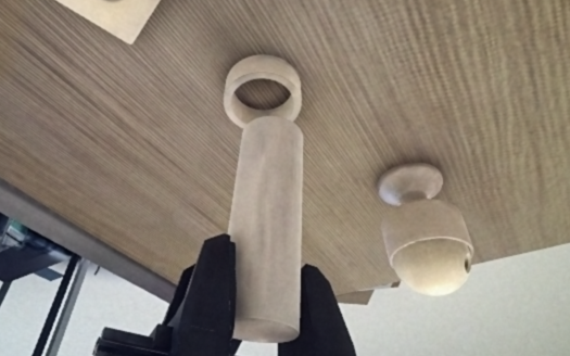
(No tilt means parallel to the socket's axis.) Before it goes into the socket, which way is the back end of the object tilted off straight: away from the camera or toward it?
The back end is tilted 5° away from the camera.

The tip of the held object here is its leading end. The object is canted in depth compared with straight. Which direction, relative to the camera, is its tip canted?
Toward the camera

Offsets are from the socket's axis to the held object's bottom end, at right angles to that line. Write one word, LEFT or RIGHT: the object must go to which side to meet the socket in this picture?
LEFT

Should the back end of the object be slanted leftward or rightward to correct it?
It should be slanted rightward.
